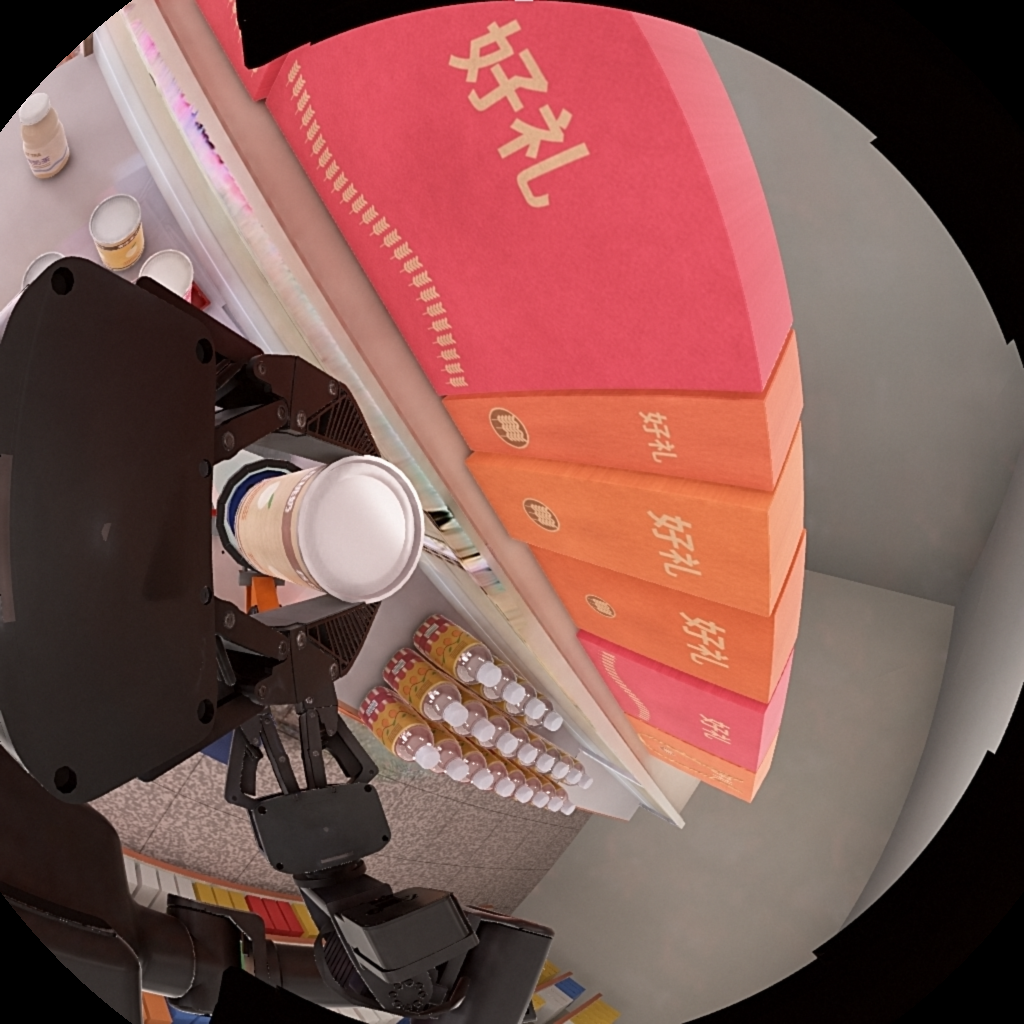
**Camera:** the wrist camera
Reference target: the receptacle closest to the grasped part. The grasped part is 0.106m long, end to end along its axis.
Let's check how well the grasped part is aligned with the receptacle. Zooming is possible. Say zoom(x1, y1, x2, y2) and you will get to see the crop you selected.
zoom(150, 430, 440, 720)
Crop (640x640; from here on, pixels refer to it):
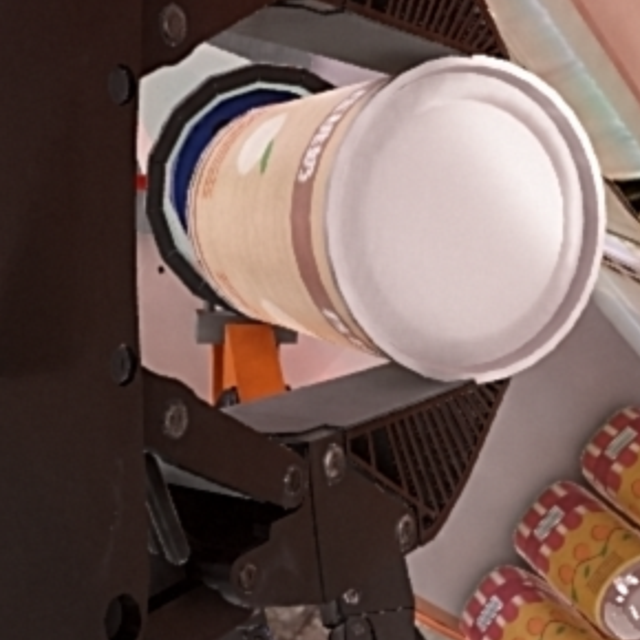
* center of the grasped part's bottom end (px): [289, 214]
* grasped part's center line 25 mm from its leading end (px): [321, 215]
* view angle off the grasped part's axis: 20°
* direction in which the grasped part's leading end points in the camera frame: [-0.76, 0.02, 0.65]
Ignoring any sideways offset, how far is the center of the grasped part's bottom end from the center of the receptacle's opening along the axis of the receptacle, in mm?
Hard to tell at this size: about 11 to 43 mm. A closer look would settle it.
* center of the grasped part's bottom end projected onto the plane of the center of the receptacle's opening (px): [269, 194]
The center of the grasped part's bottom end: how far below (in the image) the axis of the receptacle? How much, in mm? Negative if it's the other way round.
+1
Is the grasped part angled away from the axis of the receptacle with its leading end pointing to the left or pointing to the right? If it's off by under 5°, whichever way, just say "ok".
left
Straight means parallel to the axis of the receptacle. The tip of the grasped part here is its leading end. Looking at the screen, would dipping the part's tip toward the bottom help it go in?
No
